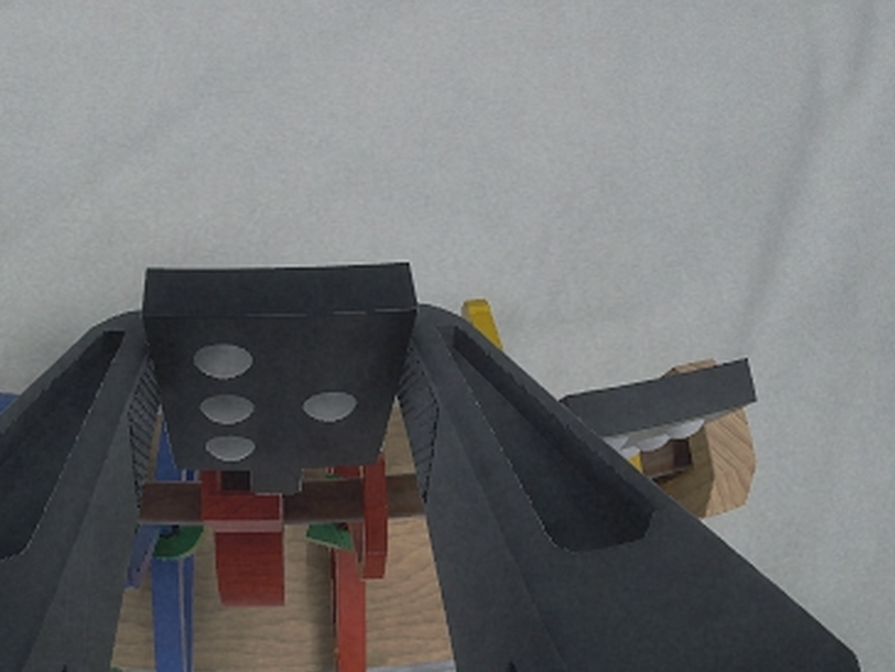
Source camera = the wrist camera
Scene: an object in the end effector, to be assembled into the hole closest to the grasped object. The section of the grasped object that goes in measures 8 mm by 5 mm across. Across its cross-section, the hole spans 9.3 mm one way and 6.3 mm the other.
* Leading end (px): [275, 486]
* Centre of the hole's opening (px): [240, 473]
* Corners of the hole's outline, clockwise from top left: [212, 455], [268, 455], [269, 491], [212, 492]
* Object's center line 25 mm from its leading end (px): [276, 421]
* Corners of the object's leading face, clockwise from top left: [253, 476], [295, 475], [296, 496], [254, 497]
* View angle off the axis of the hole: 9.7°
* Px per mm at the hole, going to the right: 5.6
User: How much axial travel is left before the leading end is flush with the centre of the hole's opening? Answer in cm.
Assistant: Can't tell exactly when looking along the axis: roughly 0 to 1.5 cm. A side view would settle it.
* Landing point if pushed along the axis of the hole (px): [276, 494]
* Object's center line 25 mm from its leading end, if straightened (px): [271, 461]
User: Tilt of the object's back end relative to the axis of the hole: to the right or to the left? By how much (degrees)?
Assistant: 1.7° right
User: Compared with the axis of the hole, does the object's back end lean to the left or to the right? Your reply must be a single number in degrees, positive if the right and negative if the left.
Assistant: +1.7
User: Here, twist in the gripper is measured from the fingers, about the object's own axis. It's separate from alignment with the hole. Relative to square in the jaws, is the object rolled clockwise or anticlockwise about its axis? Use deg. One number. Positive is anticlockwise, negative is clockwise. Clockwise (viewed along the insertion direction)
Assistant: +1.4
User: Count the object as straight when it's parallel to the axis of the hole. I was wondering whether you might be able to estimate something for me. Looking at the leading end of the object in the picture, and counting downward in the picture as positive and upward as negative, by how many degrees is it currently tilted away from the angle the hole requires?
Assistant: +14.2°
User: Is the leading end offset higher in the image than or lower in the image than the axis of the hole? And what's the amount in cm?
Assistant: 0.4 cm lower
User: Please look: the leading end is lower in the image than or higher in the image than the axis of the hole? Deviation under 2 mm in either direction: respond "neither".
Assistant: Lower
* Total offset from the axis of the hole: 0.7 cm
